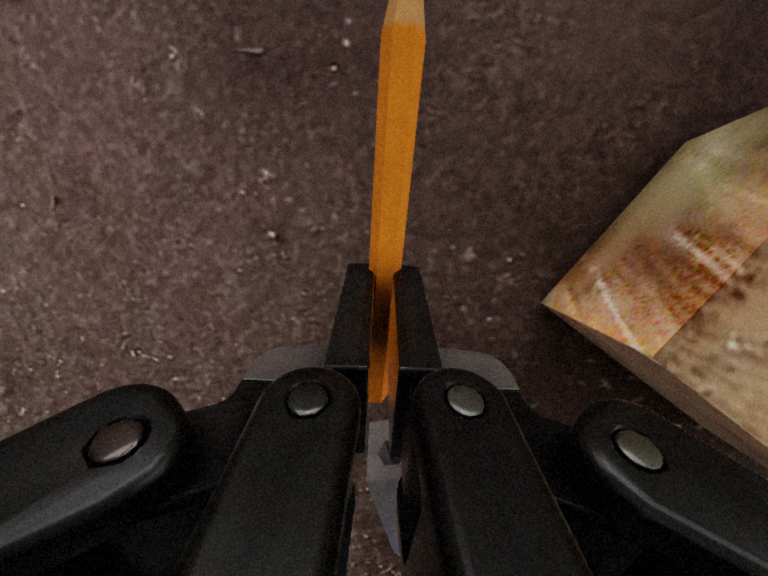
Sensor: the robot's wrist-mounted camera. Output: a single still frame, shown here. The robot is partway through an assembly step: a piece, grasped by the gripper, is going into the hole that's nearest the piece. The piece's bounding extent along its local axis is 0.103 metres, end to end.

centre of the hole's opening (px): (391, 452)
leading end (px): (375, 393)
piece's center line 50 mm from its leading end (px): (387, 240)
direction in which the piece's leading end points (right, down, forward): [-0.07, 0.87, 0.49]
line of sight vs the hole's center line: 35°
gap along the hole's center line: 25.9 mm
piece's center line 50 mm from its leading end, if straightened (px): (329, 242)
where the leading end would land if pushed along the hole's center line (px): (390, 445)
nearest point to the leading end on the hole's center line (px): (375, 399)

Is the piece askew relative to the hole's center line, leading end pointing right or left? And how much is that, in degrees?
left, 15°

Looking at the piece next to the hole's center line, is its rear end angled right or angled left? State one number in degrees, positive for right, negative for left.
15

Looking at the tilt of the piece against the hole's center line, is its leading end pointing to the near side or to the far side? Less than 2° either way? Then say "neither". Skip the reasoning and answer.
far side

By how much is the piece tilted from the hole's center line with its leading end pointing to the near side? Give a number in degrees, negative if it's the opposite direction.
-4

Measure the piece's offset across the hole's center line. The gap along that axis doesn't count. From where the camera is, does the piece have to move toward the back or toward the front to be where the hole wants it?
front

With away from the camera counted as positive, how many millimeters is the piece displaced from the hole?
2.3 mm
